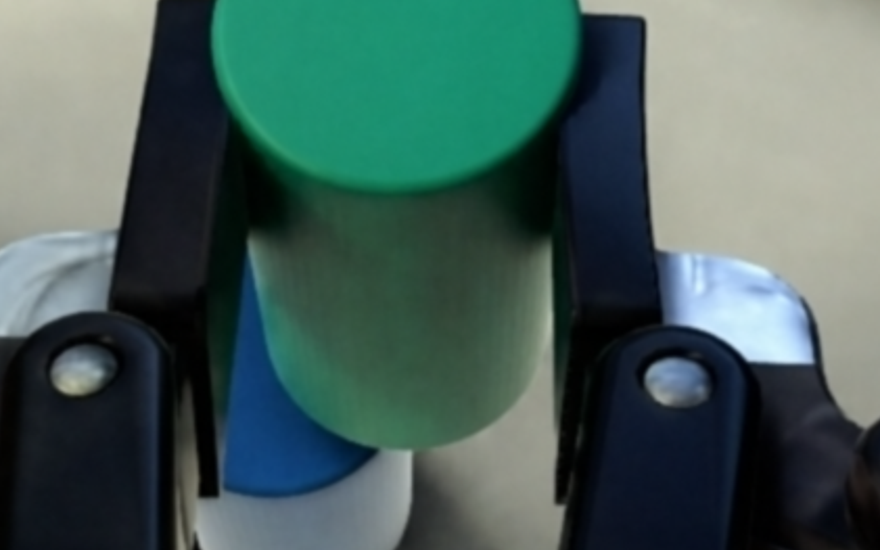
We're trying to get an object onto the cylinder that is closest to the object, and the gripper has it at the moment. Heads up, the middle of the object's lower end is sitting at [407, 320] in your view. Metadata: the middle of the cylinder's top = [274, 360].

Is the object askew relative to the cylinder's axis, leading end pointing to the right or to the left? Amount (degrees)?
0°
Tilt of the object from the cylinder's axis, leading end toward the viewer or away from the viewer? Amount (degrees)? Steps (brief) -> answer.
If it were straight, the object would be seen about 18° from end-on
It's seen about 23° from end-on
Its upper end leans 23 - 18 = 5° away from the viewer, so its leading end points toward the viewer
So: Toward, 5°
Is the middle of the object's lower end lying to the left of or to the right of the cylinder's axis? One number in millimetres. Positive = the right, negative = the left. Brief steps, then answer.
Leading end at [407, 320], cylinder at [274, 360]
Gap along the axis ≈ 5.9 mm
Pushed straight on, it lands at [407, 337]
Its miss has a component of 134.9 px to the right
Scale that way ≈ 9.44 px/mm
Offset = 134.9 / 9.44 = 14.3 mm
So: 14.3
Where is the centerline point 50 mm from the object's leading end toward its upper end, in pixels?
[398, 82]
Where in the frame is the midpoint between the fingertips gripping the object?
[401, 81]
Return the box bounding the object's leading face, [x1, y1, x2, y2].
[265, 194, 548, 453]
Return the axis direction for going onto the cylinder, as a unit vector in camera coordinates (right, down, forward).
[-0.02, 0.33, 0.94]
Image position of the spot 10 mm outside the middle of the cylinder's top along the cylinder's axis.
[268, 330]
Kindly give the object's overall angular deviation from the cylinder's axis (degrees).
5°
